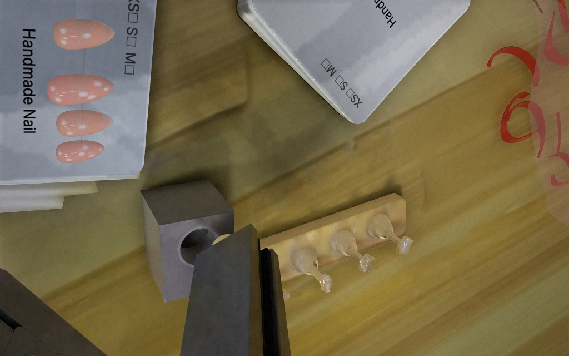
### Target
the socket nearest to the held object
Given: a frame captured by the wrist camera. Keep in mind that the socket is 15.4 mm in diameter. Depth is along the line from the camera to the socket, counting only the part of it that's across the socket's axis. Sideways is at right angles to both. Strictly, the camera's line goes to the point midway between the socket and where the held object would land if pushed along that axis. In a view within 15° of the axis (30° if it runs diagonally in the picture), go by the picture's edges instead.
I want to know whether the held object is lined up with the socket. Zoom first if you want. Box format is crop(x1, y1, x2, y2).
crop(170, 160, 310, 300)
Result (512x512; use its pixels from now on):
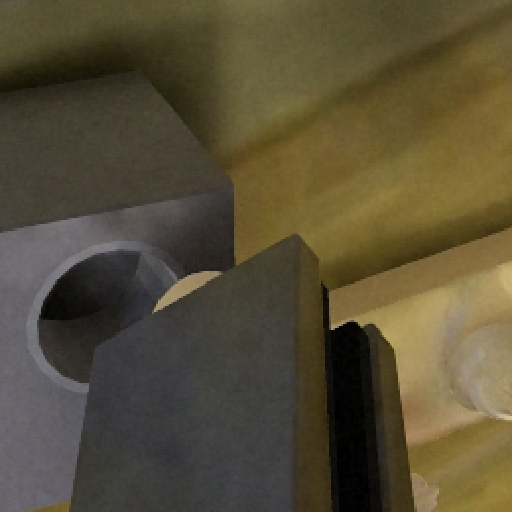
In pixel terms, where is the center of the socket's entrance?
(111, 317)
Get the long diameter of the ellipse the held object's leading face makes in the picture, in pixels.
123 px
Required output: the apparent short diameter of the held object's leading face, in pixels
105 px
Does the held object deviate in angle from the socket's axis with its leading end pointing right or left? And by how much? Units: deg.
left, 9°
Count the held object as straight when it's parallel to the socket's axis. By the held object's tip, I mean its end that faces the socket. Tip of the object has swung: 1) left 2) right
1
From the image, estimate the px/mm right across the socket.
9.9
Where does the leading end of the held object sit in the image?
(203, 329)
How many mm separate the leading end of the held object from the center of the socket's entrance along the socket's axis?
9.8 mm
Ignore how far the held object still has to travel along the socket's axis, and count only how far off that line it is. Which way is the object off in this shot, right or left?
It's off to the right.
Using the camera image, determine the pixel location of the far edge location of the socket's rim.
(146, 369)
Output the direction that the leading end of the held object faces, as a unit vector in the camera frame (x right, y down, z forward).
[-0.50, -0.18, 0.85]
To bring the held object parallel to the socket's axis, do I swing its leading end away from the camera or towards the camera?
towards
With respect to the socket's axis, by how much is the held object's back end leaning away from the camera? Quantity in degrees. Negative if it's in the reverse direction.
-8
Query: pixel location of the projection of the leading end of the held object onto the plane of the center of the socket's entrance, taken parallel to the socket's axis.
(171, 284)
